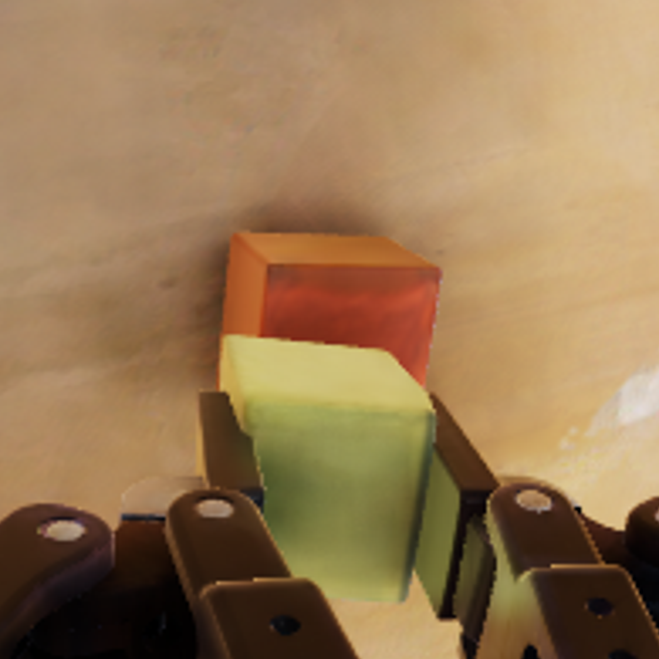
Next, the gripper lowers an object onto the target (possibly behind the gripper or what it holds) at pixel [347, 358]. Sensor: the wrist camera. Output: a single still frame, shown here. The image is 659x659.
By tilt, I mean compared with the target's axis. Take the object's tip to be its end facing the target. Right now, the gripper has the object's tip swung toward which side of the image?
Right
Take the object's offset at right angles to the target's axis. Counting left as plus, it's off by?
15.2 mm
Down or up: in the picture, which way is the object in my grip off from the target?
down
